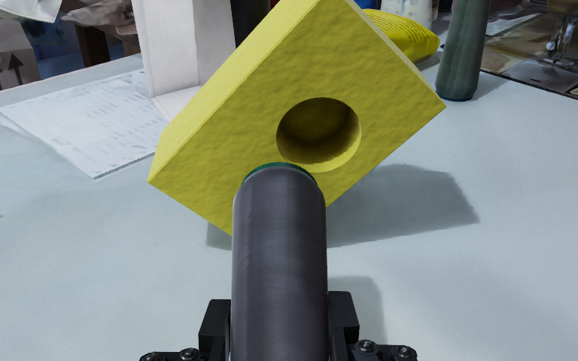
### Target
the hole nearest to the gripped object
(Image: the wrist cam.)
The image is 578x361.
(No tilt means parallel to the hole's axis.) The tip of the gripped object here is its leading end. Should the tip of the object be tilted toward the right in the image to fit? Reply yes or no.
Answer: no
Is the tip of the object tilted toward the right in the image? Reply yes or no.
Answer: yes
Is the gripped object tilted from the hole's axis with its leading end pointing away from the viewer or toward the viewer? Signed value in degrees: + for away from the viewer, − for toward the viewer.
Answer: -0.8
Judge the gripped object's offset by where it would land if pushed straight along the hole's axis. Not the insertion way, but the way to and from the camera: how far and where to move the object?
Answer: 4.5 mm closer to the camera
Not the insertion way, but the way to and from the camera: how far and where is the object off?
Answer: 4.5 mm too far from the camera
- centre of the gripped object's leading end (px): (279, 195)
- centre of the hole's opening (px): (319, 136)
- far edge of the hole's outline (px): (323, 171)
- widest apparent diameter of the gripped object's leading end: 79 px
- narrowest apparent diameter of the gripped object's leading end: 63 px
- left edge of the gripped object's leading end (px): (240, 200)
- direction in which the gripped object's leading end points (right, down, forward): [-0.02, -0.58, 0.81]
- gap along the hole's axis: 36.0 mm
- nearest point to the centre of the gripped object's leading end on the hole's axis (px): (329, 178)
